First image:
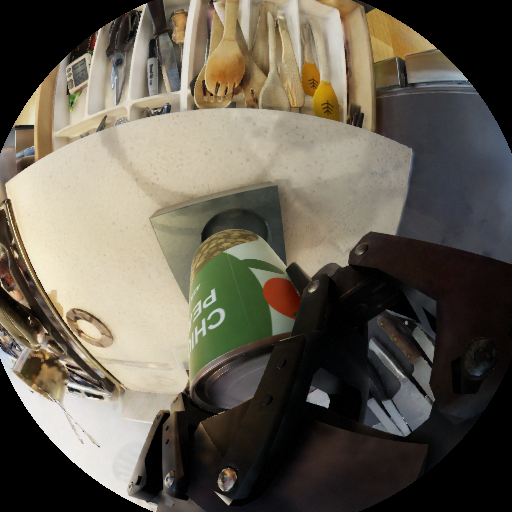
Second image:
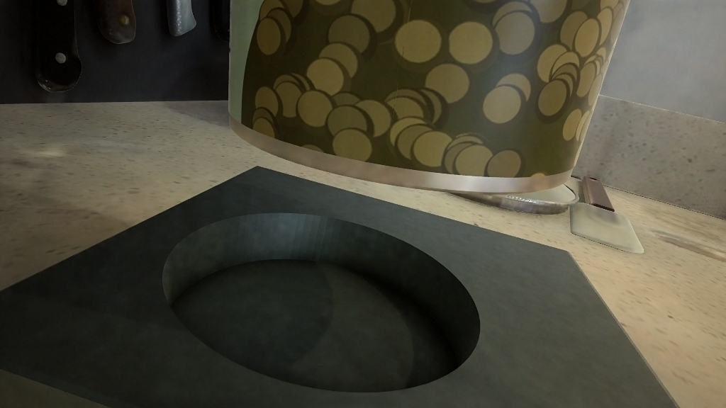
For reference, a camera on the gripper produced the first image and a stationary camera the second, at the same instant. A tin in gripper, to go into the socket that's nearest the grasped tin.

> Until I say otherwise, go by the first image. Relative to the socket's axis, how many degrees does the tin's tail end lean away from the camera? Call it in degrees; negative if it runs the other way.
-3

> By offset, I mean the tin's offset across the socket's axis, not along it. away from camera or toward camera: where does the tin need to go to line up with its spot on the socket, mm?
toward camera, 5.9 mm

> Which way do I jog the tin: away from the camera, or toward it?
toward

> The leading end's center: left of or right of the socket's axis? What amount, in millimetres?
Left, 7.2 mm

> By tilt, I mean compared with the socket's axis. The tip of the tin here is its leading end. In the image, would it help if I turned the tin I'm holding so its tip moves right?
Yes
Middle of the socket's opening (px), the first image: [236, 243]
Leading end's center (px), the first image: [233, 268]
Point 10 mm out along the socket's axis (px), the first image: [237, 248]
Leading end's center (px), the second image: [397, 136]
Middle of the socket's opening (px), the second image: [330, 274]
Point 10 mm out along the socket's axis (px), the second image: [338, 239]
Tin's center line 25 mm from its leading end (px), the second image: [417, 20]
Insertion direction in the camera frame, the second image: [-0.22, 0.92, 0.32]
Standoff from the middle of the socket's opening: 36.6 mm
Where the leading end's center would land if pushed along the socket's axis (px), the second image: [362, 273]
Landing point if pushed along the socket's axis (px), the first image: [230, 249]
